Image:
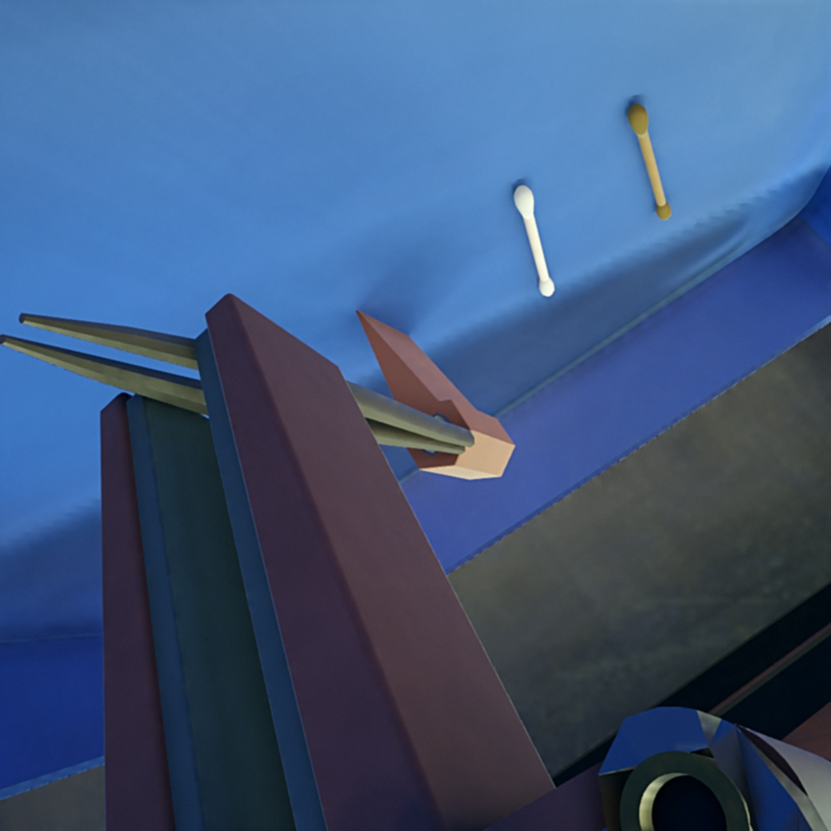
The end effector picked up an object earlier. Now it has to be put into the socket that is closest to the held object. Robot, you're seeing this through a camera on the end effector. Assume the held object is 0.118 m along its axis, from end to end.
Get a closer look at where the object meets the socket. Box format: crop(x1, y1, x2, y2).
crop(380, 360, 540, 520)
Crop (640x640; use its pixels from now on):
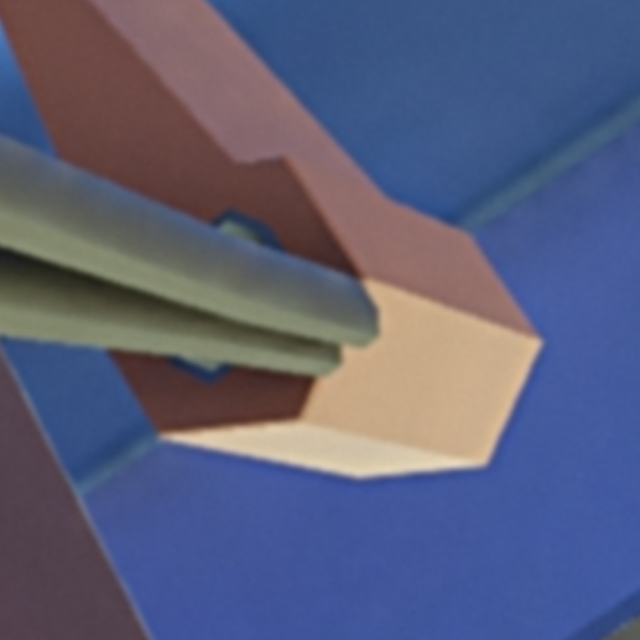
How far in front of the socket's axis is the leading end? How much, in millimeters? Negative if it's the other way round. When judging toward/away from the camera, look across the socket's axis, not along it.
8
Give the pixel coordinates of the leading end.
(331, 324)
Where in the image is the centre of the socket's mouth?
(220, 295)
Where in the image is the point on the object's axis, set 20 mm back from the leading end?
(195, 290)
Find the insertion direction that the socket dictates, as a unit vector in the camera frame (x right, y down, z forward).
[0.42, 0.15, 0.90]
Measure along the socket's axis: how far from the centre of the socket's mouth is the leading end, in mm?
2 mm
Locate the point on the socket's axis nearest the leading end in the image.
(209, 292)
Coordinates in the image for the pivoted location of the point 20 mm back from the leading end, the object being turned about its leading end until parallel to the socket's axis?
(194, 281)
